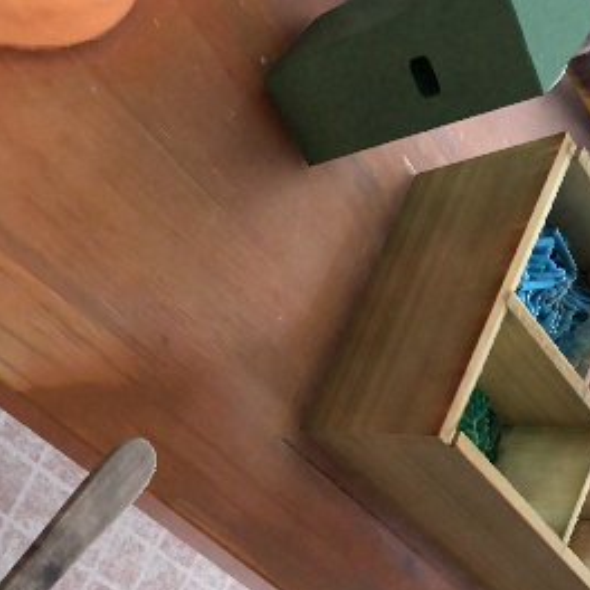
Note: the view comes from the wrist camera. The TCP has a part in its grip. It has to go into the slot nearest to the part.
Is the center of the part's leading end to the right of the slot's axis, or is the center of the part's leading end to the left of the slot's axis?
Right

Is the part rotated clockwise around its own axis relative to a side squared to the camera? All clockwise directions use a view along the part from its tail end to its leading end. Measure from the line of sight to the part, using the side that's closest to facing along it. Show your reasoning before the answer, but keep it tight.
Across its leading end, its midline runs from [139, 435] to [154, 459]
Square to the camera, that would run from [135, 437] to [158, 456]
So it's rolled about 28° clockwise
Answer: Yes

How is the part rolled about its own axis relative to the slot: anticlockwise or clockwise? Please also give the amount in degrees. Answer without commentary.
Anticlockwise, 6°

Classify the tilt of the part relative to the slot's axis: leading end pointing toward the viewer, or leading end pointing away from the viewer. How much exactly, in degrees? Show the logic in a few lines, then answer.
If it were straight, the part would be seen about 66° from end-on
It's seen about 52° from end-on
Its tail end leans 66 - 52 = 14° toward the viewer, so its leading end points away from the viewer
Answer: Away, 14°

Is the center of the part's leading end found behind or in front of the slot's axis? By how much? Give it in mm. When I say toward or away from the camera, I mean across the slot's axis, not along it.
In front, 6.4 mm
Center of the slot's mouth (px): [424, 77]
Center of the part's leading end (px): [146, 447]
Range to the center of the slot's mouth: 31.1 cm
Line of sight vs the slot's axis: 36°
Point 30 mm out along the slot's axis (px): [381, 130]
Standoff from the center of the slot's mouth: 174.5 mm
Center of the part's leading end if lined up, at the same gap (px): [129, 445]
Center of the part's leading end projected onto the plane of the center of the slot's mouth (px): [448, 67]
